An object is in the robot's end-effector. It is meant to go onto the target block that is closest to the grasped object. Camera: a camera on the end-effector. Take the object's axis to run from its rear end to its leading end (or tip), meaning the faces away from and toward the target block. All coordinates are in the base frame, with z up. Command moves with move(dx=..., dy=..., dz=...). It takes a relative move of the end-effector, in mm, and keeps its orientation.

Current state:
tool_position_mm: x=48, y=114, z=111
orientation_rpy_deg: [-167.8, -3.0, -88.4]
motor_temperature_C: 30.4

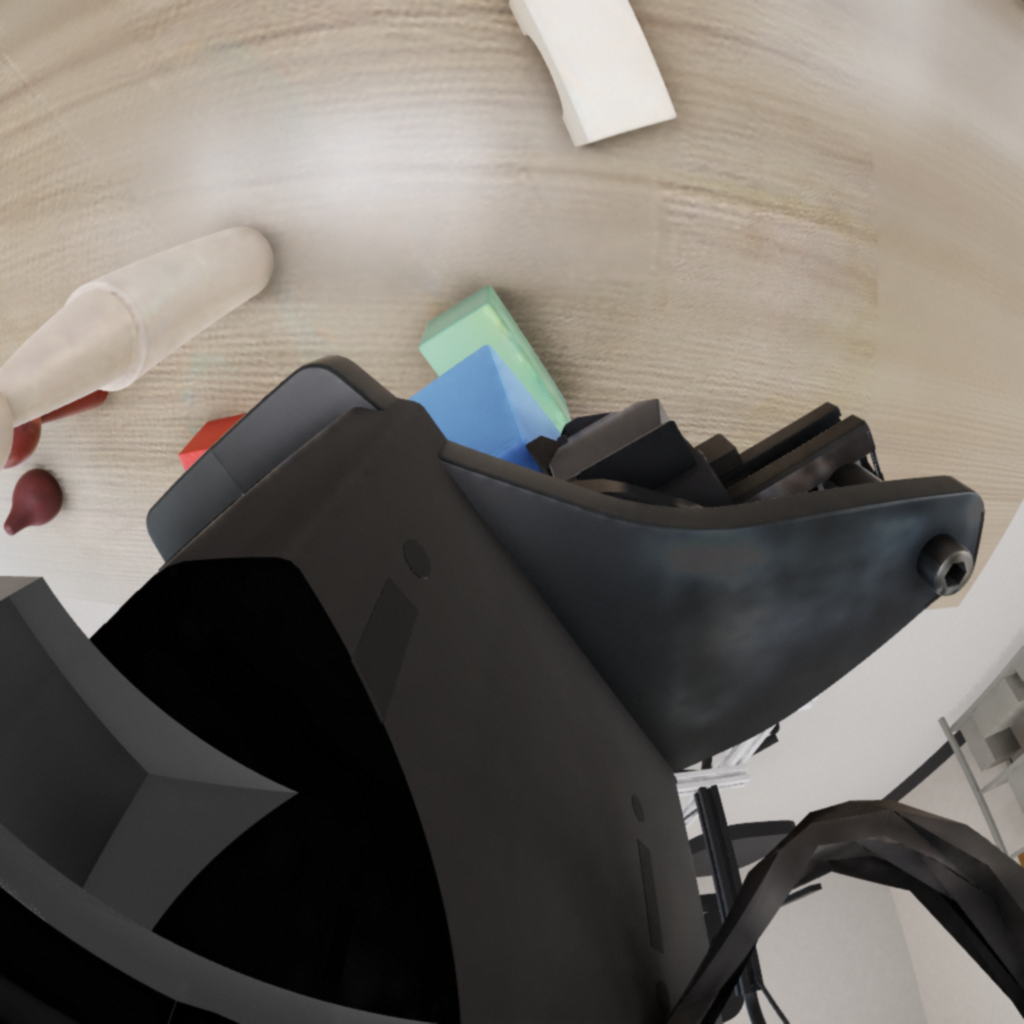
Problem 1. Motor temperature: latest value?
30.4 C
